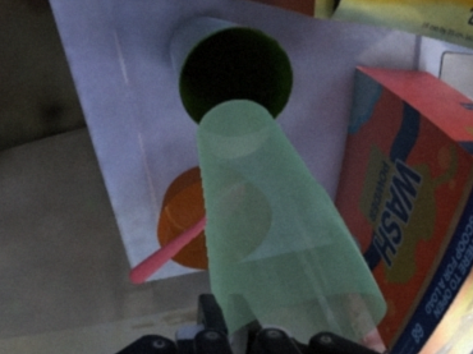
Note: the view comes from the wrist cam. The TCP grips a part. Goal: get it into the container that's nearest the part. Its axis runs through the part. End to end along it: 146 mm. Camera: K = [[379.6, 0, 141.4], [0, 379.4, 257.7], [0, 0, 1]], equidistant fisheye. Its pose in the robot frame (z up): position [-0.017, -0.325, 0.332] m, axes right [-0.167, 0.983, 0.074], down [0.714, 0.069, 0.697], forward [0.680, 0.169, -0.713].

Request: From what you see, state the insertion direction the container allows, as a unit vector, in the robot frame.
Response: [0.00, 0.00, -1.00]
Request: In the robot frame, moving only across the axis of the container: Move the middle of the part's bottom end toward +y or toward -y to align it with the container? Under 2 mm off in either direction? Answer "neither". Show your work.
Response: Move to the right ≈ 0.9 mm, along [-0.17, 0.99, 0.00]
Move toward the bottom of the picture ≈ -31.2 mm, along [0.99, 0.17, 0.00]
y: 0.9 × 0.99 + -31.2 × 0.17 = -4.4 mm
Answer: -y
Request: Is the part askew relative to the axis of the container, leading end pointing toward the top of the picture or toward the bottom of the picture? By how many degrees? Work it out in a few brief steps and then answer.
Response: Leading end at [234, 131]
50 mm back along its center line: [254, 183]
If it were straight, that would be at [258, 170]
The difference has a component of 13.5 px toward the bottom of the picture
At about 1.51 px/mm, that's 13.5 / 1.51 = 8.9 mm
Its back end leans asin(8.9 / 50) = 10° that way, so its leading end points toward the top of the picture
Answer: up, 10°
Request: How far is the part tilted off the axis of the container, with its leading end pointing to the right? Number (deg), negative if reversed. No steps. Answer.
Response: 1
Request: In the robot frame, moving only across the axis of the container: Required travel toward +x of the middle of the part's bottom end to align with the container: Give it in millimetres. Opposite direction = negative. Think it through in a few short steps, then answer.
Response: Move to the right ≈ 0.9 mm, along [-0.17, 0.99, 0.00]
Move toward the bottom of the picture ≈ -31.2 mm, along [0.99, 0.17, 0.00]
x: 0.9 × -0.17 + -31.2 × 0.99 = -31.0 mm
Answer: -31.0
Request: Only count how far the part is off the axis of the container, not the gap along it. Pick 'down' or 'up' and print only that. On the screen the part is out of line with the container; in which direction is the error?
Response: down
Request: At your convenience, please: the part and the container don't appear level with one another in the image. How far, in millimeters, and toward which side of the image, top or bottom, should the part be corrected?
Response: Toward the top, 31.2 mm
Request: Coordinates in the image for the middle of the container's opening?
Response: [238, 84]
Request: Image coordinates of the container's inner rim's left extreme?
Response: [180, 82]
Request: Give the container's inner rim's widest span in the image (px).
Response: 112 px
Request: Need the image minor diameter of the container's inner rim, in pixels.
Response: 104 px
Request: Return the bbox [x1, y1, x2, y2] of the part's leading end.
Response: [195, 98, 272, 161]
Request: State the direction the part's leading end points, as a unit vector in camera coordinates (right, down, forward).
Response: [-0.06, -0.81, 0.58]
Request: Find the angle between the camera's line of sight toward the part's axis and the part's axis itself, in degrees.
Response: 39°
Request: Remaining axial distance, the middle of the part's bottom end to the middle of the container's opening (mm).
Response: 8.1 mm
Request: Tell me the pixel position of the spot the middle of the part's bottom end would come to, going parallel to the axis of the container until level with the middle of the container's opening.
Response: [231, 126]
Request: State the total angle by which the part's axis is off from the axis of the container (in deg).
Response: 10°
